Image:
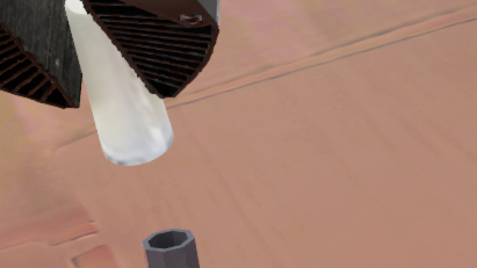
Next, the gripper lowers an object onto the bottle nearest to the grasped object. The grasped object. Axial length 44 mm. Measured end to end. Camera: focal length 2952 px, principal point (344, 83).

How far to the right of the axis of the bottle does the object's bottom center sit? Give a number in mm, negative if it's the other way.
-3.0

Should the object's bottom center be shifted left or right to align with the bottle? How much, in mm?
3.0 mm right

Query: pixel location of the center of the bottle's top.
(168, 239)

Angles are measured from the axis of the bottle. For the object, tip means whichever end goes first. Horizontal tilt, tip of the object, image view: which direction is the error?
Right

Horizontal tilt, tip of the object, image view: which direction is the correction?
Left

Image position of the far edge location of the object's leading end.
(133, 122)

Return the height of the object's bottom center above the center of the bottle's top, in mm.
24.9

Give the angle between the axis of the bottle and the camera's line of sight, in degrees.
66

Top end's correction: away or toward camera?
away

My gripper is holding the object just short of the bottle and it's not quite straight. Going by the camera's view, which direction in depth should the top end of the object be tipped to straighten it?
Away from the camera

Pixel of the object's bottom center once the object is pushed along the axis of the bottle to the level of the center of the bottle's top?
(154, 236)

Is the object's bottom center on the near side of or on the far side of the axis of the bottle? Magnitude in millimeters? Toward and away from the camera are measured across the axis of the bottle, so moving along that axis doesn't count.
3.5 mm to the far side

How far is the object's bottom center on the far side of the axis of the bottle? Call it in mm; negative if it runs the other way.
+3.5

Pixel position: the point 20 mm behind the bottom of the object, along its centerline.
(118, 76)

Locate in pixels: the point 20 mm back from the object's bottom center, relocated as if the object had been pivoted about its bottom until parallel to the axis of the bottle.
(124, 65)

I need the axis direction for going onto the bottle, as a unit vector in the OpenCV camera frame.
[0.14, 0.92, 0.37]

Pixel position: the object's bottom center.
(138, 142)

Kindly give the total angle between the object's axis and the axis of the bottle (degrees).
15
